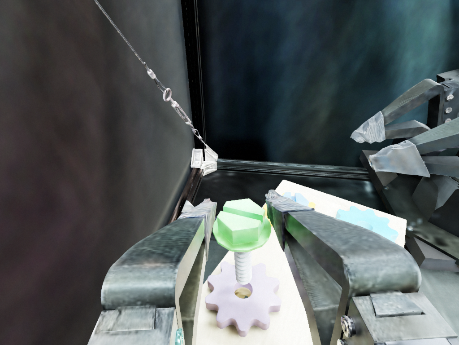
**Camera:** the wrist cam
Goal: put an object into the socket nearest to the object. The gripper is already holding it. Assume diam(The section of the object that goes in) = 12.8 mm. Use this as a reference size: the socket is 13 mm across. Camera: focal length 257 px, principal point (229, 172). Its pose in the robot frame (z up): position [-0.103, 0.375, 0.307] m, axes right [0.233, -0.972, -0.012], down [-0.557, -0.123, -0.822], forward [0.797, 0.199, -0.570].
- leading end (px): (243, 277)
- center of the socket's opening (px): (243, 289)
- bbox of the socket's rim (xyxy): [233, 280, 252, 298]
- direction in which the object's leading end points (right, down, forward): [0.05, 0.83, 0.56]
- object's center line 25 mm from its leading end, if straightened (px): (244, 254)
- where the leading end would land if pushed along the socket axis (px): (243, 286)
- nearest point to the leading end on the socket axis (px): (243, 280)

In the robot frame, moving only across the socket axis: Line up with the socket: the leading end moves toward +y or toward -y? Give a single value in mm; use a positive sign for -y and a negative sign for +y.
0.1

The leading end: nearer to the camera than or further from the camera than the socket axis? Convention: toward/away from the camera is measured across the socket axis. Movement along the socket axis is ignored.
further

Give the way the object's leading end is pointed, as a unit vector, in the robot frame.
[0.00, -0.04, -1.00]

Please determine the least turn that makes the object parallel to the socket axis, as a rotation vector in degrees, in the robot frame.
[2, 0, 0]

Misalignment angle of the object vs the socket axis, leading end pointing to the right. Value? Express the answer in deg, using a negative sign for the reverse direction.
2.5
